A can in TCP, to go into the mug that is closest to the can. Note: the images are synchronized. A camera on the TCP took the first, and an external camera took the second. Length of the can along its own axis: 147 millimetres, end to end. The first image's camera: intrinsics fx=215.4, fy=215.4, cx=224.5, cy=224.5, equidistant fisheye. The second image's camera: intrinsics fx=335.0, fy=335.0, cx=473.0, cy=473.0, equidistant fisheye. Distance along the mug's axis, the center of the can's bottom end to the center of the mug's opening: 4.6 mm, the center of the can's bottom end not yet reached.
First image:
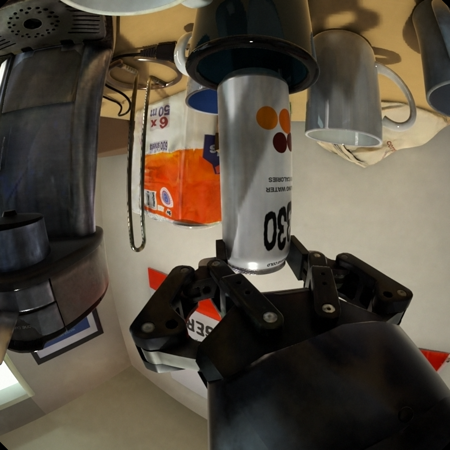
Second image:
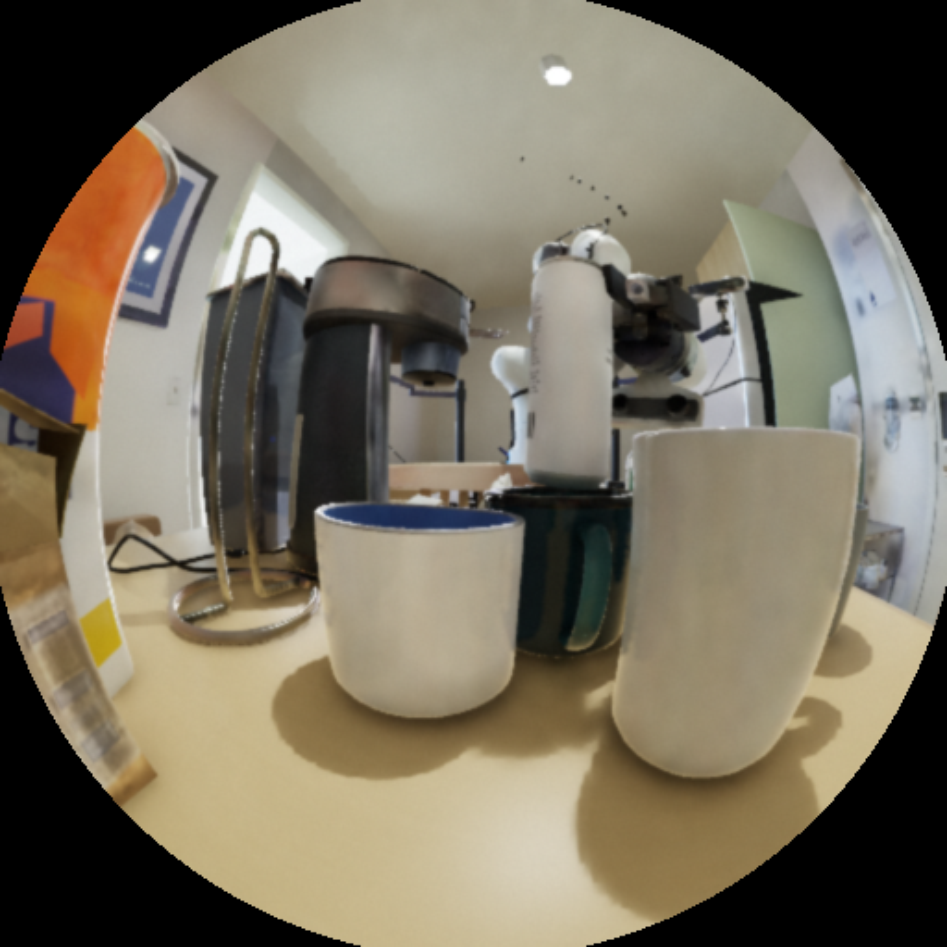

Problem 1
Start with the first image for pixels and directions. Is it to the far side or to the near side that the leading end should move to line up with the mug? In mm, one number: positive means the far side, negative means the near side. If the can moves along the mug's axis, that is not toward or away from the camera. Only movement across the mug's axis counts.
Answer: 0.3
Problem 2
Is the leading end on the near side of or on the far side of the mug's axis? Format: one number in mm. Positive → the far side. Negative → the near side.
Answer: -0.3
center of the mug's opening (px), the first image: [251, 75]
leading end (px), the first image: [252, 79]
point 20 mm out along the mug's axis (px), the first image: [250, 97]
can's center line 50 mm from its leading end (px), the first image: [256, 139]
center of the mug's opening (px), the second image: [563, 491]
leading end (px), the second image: [564, 484]
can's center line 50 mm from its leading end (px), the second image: [571, 407]
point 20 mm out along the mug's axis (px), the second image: [563, 460]
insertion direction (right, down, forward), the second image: [0.00, 1.00, 0.04]
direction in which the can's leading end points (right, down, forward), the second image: [-0.08, 0.99, 0.10]
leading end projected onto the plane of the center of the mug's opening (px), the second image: [564, 491]
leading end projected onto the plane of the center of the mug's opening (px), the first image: [252, 74]
